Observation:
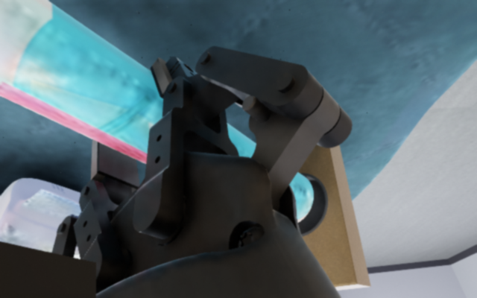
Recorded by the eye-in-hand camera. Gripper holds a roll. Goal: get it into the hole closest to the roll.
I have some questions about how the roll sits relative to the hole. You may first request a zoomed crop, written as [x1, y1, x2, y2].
[150, 18, 430, 298]
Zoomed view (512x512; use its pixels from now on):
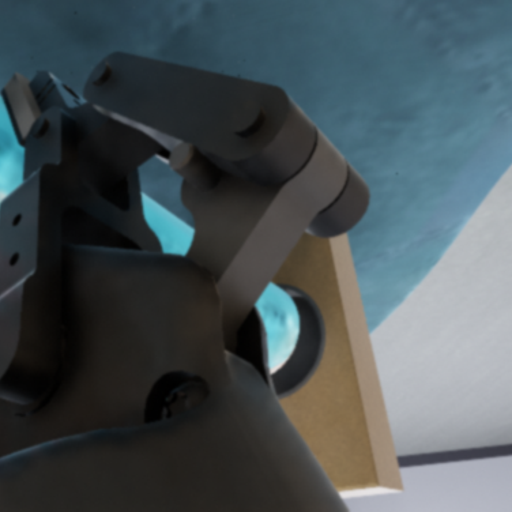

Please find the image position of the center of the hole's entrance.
x=269, y=340

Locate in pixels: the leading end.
x=255, y=333

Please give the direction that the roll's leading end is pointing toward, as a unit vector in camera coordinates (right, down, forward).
[0.65, 0.42, 0.63]

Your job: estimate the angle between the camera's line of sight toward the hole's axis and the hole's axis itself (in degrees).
36 degrees

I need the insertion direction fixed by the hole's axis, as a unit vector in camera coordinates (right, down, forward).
[0.68, 0.36, 0.64]

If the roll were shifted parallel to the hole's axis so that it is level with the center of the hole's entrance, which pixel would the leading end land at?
x=270, y=340

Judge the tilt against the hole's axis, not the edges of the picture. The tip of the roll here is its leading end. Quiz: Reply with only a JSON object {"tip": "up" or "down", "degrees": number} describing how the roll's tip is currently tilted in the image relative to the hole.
{"tip": "down", "degrees": 4}

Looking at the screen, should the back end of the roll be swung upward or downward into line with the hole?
downward

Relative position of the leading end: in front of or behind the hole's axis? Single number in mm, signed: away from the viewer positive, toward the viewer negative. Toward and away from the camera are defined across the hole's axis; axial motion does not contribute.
-1

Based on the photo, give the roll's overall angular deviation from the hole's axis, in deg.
4 degrees
